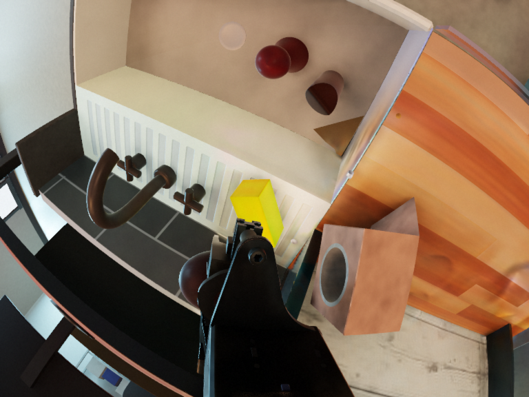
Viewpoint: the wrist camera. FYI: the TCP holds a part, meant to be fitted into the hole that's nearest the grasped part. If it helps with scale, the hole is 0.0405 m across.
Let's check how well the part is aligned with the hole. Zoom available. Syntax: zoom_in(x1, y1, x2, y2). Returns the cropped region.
zoom_in(160, 77, 480, 397)
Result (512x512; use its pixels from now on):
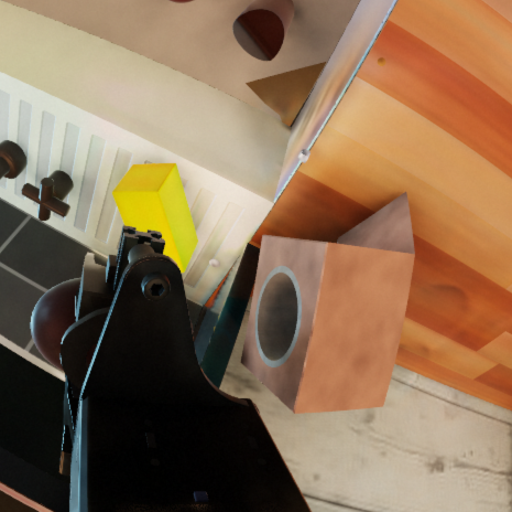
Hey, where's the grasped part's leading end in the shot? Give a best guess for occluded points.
(191, 331)
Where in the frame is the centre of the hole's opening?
(275, 316)
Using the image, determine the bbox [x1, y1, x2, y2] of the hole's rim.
[257, 272, 297, 360]
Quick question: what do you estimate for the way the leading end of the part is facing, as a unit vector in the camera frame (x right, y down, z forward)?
[0.98, 0.09, 0.18]
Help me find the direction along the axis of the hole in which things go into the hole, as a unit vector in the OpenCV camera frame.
[0.97, 0.16, 0.17]
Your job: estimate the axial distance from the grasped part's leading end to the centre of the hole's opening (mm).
43
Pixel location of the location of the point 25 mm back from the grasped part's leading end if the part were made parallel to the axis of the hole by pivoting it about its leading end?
(128, 324)
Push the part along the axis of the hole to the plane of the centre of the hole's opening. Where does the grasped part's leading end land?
(288, 337)
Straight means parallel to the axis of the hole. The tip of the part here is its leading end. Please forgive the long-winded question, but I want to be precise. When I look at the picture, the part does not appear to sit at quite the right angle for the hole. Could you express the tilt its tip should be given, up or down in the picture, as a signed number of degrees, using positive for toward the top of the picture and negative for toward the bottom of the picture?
-4°
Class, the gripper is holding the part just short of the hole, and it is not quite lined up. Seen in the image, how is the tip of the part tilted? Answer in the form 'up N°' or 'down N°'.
up 4°
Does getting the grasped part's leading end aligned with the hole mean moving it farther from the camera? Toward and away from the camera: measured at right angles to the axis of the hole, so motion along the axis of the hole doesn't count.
yes
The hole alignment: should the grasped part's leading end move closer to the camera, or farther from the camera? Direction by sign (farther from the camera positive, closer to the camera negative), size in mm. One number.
14
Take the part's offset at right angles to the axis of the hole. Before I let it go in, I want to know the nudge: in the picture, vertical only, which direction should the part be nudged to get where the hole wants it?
Up
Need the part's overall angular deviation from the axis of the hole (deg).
4
